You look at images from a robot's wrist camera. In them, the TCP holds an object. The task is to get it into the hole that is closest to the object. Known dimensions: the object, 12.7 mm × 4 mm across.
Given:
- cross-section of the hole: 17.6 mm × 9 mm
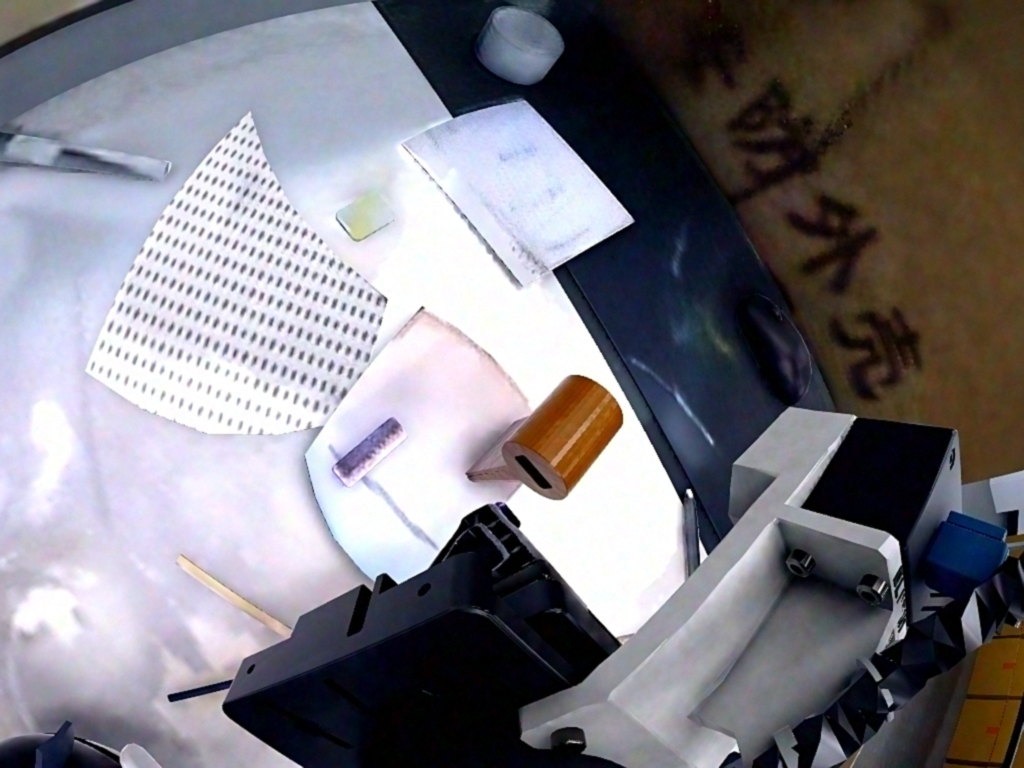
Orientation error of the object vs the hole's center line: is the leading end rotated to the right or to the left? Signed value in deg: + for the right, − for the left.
0
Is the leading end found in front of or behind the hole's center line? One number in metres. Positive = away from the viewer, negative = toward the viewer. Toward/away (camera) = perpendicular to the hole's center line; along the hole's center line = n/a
-0.0029
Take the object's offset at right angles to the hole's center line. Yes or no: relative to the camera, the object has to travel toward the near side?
No
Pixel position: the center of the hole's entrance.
[533, 472]
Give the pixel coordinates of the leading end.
[510, 511]
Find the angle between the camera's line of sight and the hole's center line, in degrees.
67 degrees
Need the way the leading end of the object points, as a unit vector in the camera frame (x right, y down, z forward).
[0.62, -0.62, 0.47]
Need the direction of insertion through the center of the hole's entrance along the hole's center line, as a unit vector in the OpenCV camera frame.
[0.62, -0.62, 0.48]
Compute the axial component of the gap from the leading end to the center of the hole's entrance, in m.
0.0187 m
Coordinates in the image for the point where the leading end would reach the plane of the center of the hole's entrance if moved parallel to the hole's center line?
[541, 475]
